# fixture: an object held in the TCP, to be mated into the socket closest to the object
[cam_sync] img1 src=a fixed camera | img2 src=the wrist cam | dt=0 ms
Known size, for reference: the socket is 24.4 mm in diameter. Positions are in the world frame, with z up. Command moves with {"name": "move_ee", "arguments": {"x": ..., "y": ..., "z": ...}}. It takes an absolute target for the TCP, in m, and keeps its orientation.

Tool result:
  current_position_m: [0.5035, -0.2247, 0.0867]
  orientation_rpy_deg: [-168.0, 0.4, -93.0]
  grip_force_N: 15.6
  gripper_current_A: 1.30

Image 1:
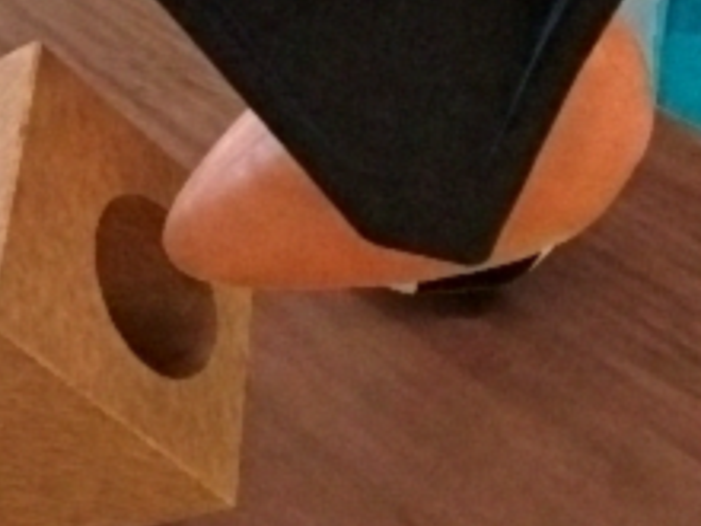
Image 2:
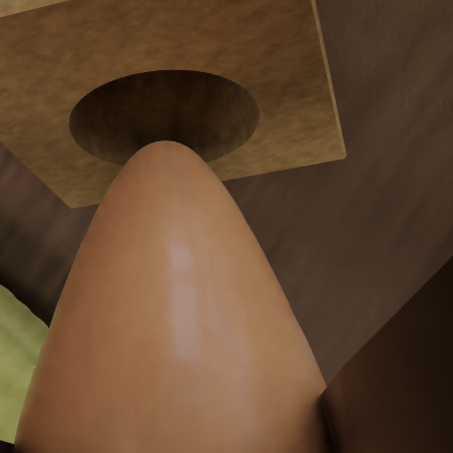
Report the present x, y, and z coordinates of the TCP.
[0.5035, -0.2247, 0.0867]
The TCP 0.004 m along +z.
{"name": "move_ee", "arguments": {"x": 0.5035, "y": -0.2247, "z": 0.0907}}
